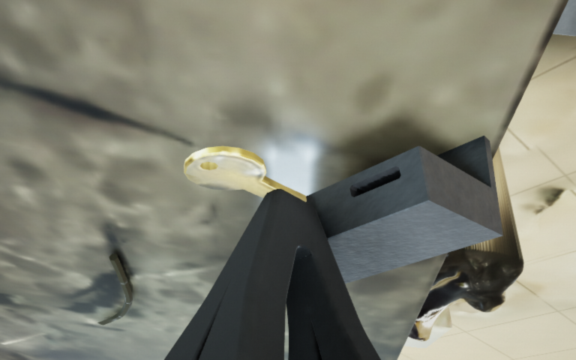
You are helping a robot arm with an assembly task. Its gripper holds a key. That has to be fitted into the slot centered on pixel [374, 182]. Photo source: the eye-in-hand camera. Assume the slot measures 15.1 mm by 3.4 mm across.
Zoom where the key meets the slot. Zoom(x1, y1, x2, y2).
zoom(210, 60, 510, 360)
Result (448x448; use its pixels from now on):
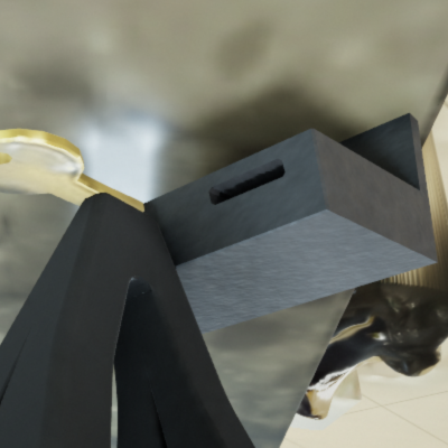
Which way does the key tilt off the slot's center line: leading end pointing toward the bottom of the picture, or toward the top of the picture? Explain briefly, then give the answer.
Leading end at (132, 213)
20 mm back along its center line: (47, 175)
If it were straight, that would be at (46, 181)
The difference has a component of 6.2 px toward the top of the picture
At about 6.26 px/mm, that's 6.2 / 6.26 = 1.0 mm
Its rear end leans asin(1.0 / 20) = 3° that way, so its leading end points toward the bottom of the picture
So: down
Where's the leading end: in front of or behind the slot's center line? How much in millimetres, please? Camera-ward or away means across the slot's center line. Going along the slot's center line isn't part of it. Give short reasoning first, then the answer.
Leading end at (132, 213), slot at (245, 182)
Gap along the axis ≈ 5.1 mm
Pushed straight in, it lands at (151, 220)
Its miss has a component of 72.6 px away from the viewer
Scale that way ≈ 4.3 px/mm
Offset = 72.6 / 4.3 = 16.9 mm
So: behind, 16.9 mm
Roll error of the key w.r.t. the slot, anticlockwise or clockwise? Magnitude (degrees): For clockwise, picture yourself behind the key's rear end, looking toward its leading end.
clockwise, 1°
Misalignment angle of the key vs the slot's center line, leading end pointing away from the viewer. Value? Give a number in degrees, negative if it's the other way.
-1
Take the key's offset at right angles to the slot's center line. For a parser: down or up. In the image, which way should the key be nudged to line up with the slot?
up
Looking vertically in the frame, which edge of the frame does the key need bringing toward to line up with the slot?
The top edge
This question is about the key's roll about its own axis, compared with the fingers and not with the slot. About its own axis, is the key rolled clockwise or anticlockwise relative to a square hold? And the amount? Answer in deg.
0°
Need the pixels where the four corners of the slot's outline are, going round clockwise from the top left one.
(208, 188), (282, 156), (285, 175), (210, 206)
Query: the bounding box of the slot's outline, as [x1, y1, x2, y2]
[208, 156, 285, 206]
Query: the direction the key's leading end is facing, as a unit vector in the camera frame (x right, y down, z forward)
[0.69, 0.33, 0.65]
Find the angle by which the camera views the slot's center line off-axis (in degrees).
40°
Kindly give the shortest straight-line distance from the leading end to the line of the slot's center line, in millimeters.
20.8 mm
